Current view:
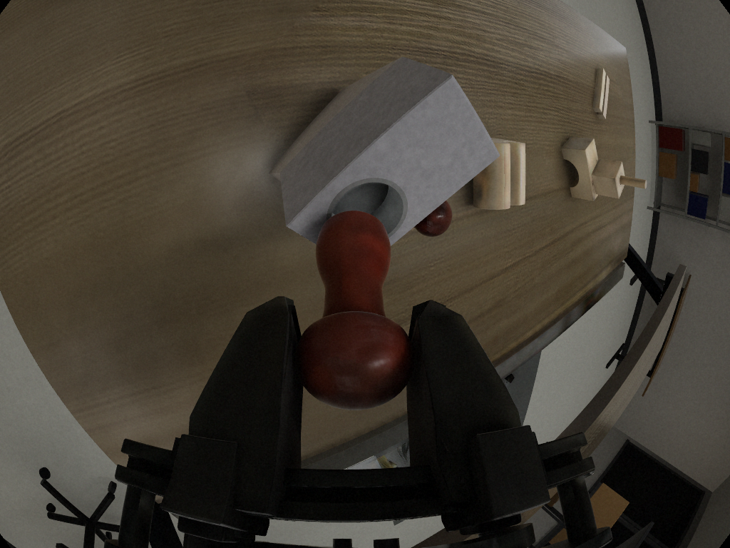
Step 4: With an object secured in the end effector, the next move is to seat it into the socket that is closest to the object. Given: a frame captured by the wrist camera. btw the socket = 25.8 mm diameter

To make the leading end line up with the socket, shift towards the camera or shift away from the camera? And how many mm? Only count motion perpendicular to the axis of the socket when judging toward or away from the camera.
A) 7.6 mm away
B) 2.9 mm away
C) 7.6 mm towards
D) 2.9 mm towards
D
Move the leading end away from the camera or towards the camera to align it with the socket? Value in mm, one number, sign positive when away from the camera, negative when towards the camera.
-2.9
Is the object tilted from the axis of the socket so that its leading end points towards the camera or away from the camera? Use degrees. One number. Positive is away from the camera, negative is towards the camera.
7
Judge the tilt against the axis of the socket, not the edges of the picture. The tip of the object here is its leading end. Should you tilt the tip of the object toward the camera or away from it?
toward
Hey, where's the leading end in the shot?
[353, 238]
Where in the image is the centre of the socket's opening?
[368, 215]
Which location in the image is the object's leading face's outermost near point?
[341, 210]
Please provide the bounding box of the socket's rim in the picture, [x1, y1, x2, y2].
[331, 182, 403, 243]
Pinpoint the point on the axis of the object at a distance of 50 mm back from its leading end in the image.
[354, 372]
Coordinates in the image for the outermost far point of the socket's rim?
[378, 240]
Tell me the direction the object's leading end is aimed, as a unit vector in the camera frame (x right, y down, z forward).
[-0.03, -0.69, 0.72]
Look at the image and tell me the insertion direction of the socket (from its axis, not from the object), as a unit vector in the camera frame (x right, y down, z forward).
[-0.27, -0.70, 0.66]
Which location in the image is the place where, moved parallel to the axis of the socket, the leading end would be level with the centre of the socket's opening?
[349, 230]
